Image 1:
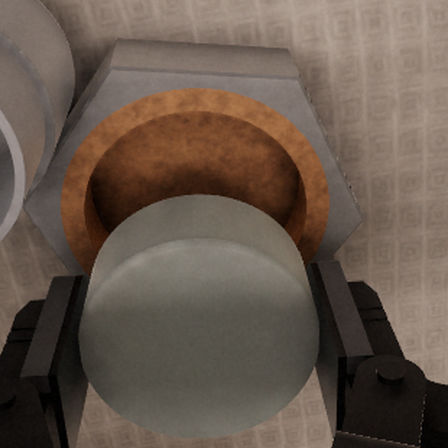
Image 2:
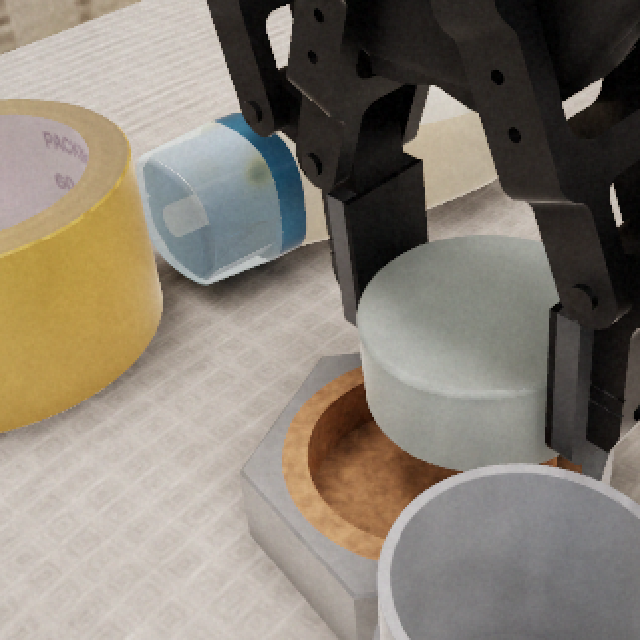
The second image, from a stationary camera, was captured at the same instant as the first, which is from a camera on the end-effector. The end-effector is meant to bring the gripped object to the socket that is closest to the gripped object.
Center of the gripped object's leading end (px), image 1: (199, 290)
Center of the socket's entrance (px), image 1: (196, 214)
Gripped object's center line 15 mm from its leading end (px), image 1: (200, 328)
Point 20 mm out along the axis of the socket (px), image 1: (197, 261)
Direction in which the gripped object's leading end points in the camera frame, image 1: [-0.06, -0.41, 0.91]
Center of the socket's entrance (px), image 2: (430, 448)
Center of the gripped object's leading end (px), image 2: (483, 382)
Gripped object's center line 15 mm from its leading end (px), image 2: (481, 331)
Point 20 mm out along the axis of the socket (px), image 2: (429, 377)
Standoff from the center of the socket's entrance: 8.3 mm
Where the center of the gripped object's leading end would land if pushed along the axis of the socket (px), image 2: (482, 411)
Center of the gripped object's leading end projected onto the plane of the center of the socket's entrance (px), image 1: (198, 270)

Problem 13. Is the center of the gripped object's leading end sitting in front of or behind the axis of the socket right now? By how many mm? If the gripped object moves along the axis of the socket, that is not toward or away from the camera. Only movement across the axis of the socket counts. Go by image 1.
16.5 mm behind

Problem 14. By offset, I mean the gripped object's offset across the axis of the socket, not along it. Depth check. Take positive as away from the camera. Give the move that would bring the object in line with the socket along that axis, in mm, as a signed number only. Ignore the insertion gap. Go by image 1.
-16.5

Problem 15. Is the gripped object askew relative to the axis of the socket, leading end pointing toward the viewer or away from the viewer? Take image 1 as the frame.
Away

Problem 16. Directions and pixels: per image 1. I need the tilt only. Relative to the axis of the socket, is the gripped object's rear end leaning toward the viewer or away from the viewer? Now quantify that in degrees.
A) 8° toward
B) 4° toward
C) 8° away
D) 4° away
B

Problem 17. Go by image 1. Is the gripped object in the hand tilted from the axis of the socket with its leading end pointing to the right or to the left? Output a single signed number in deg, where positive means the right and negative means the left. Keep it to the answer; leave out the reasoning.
0

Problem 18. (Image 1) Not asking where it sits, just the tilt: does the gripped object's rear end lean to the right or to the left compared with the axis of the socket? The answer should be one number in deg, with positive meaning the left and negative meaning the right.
0

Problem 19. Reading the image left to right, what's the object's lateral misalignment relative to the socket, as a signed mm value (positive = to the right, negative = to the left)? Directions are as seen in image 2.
+11.3 mm
